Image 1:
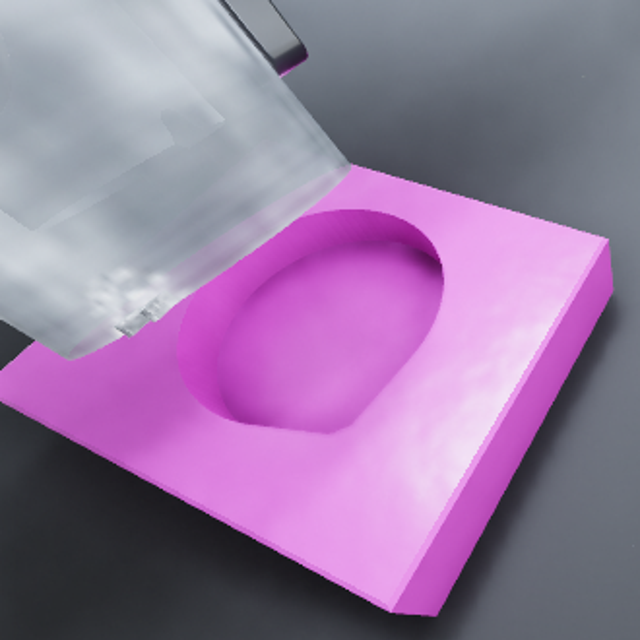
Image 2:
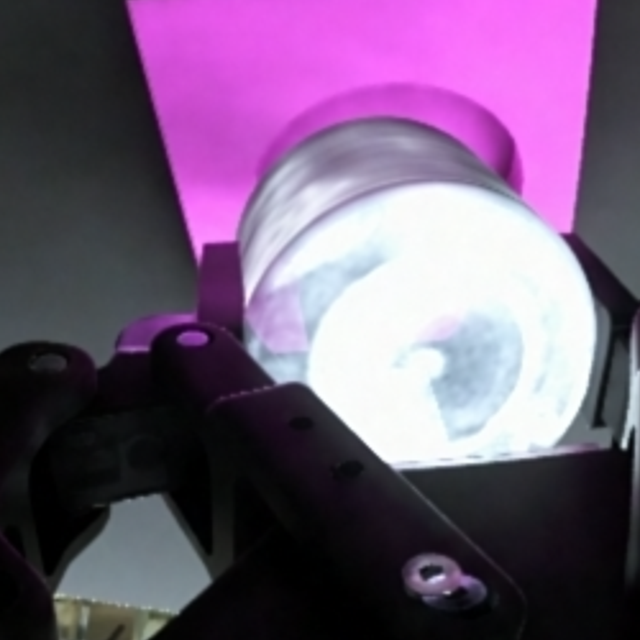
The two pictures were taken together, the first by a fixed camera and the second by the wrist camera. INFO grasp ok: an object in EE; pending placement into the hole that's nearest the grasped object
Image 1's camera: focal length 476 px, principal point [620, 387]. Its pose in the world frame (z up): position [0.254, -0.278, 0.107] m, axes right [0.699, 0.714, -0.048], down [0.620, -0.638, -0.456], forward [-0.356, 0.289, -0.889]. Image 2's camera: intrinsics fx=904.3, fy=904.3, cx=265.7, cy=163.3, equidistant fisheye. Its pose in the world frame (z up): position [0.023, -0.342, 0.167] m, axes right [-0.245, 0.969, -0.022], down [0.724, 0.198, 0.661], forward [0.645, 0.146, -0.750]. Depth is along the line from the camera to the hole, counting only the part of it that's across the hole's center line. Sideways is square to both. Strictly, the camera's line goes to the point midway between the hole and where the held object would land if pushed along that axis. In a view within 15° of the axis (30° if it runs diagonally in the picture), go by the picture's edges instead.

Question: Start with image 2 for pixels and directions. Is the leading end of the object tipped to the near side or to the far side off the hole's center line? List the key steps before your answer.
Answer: If it were straight, the object would be seen about 48° from end-on
It's seen about 22° from end-on
Its rear end leans 48 - 22 = 26° to the near side, so its leading end points to the far side
Answer: Far side

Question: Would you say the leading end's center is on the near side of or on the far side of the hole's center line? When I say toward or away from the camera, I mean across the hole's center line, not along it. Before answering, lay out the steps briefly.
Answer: Image 2: leading end at [368, 266], hole at [381, 200]
Image 1: leading end at [217, 254], hole at [314, 311]
Let g be the gap along the axis, d the offset away from image 2's camera, and s the offset to the right in image 2
s ≈ -4.1 mm
In image 2 it looks 13.3 mm out along the axis: 0.69 g + 0.72 d + 0.01 s = 13.3
In image 1 it looks 17.4 mm out along the axis: 0.76 g - 0.62 d + 0.21 s = 17.4
Solving: g = 22.0 mm, d = -2.5 mm
Answer: Near side

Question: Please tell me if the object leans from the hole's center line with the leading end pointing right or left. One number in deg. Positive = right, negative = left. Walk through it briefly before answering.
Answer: Leading end at [368, 266]
50 mm back along its center line: [415, 377]
If it were straight, that would be at [383, 481]
The difference has a component of 38.8 px right
At about 6.14 px/mm, that's 38.8 / 6.14 = 6.3 mm
Its rear end leans asin(6.3 / 50) = 7° that way, so its leading end points left
Answer: -7

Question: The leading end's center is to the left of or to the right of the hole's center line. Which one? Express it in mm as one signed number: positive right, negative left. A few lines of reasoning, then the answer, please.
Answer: Leading end at [368, 266], hole at [381, 200]
Gap along the axis ≈ 21.9 mm
Pushed straight in, it lands at [362, 193]
Its miss has a component of 18.4 px left
Scale that way ≈ 4.45 px/mm
Offset = 18.4 / 4.45 = 4.1 mm
Answer: -4.1
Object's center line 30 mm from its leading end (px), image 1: [26, 86]
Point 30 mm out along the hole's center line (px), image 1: [209, 209]
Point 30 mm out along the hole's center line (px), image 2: [392, 302]
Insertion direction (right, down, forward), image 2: [0.02, -0.66, 0.75]
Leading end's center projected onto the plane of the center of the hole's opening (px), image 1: [293, 321]
